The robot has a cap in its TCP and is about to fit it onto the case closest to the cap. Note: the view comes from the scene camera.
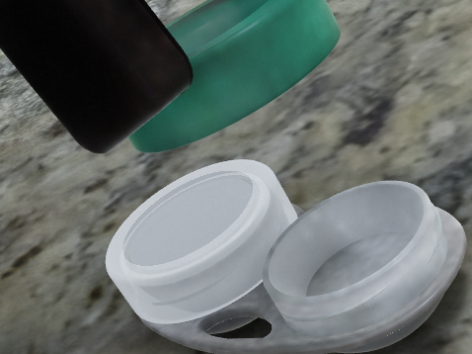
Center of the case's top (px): (344, 238)
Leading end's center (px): (237, 88)
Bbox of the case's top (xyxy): [260, 179, 430, 301]
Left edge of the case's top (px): (261, 284)
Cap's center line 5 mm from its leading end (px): (217, 54)
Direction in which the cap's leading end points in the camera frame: [0.45, 0.76, 0.46]
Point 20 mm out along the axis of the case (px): (280, 123)
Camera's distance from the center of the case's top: 18.4 cm
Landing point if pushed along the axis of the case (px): (328, 251)
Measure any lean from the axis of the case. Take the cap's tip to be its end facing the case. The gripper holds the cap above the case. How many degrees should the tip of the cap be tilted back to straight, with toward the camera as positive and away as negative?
-8°
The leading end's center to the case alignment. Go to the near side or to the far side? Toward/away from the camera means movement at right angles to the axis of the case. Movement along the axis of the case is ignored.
Far side
